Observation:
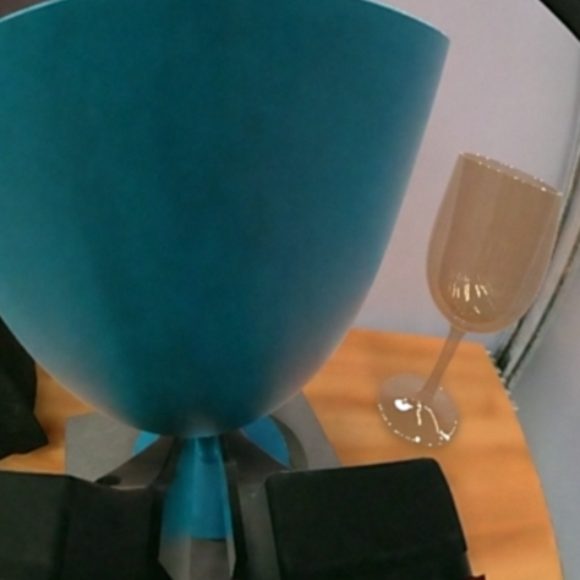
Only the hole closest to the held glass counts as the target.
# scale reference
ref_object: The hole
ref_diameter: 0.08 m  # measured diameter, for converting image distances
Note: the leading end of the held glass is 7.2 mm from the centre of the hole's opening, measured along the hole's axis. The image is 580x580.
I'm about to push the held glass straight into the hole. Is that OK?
No. Tilt the held glass's back end 9° away from the viewer, pivoting on its leading end. Shift the held glass 9.1 mm to the right. Then push it straight in.

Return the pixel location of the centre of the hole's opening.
(228, 466)

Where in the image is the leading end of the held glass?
(209, 462)

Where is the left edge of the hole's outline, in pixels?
(149, 471)

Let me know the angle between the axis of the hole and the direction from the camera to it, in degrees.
30°

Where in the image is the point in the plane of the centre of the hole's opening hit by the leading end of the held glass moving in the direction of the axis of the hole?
(210, 469)
